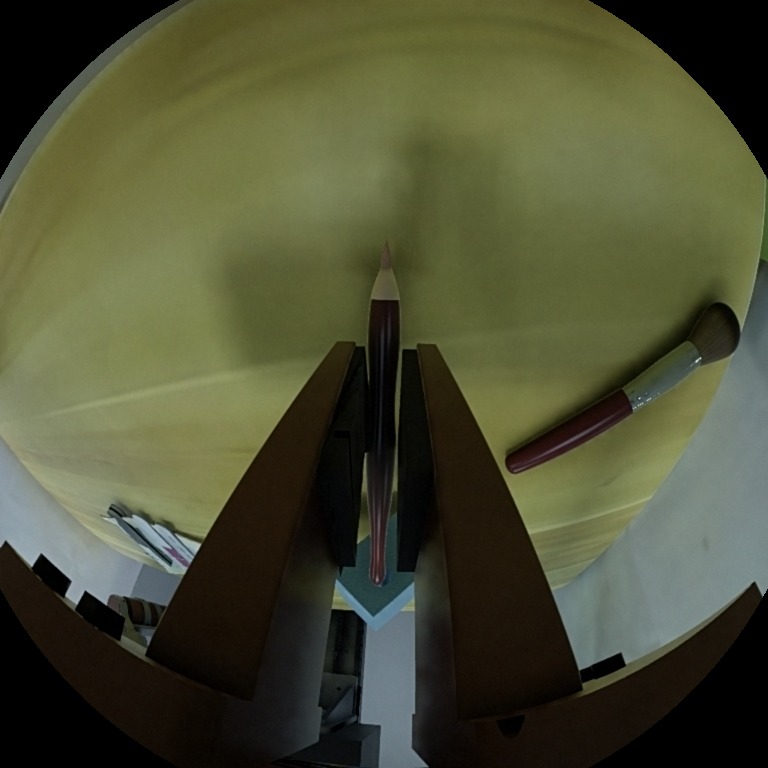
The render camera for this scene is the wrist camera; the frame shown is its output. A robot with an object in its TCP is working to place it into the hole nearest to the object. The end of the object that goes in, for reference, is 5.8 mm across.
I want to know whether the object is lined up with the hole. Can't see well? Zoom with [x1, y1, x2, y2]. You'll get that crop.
[310, 530, 440, 660]
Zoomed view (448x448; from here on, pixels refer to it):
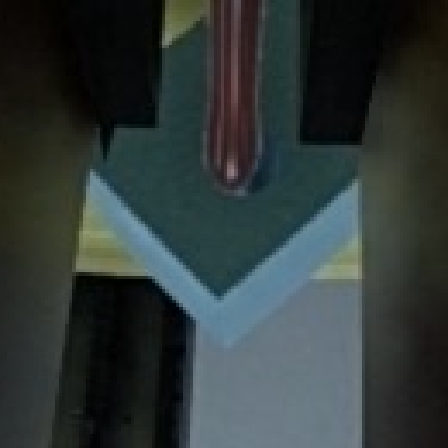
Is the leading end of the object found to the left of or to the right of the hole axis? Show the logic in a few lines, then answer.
Leading end at (231, 191), hole at (240, 160)
Gap along the axis ≈ 17.8 mm
Pushed straight in, it lands at (232, 225)
Its miss has a component of 7.4 px left
Scale that way ≈ 8.1 px/mm
Offset = 7.4 / 8.1 = 0.9 mm
So: Left
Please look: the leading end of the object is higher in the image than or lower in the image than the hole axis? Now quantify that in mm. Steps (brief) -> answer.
Leading end at (231, 191), hole at (240, 160)
Gap along the axis ≈ 17.8 mm
Pushed straight in, it lands at (232, 225)
Its miss has a component of 65.4 px toward the bottom of the picture
Scale that way ≈ 7.26 px/mm
Offset = 65.4 / 7.26 = 9.0 mm
So: Lower, 9.0 mm
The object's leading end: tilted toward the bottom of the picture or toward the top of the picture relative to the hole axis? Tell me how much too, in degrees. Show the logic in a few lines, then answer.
Leading end at (231, 191)
20 mm back along its center line: (233, 80)
If it were straight, that would be at (228, 139)
The difference has a component of 62.6 px toward the top of the picture
At about 9.6 px/mm, that's 62.6 / 9.6 = 6.5 mm
Its back end leans asin(6.5 / 20) = 19° that way, so its leading end points toward the bottom of the picture
So: Down, 19°
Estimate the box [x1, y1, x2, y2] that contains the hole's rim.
[202, 126, 278, 194]
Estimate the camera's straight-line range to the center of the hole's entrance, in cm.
13.9 cm
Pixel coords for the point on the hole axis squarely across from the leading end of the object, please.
(240, 118)
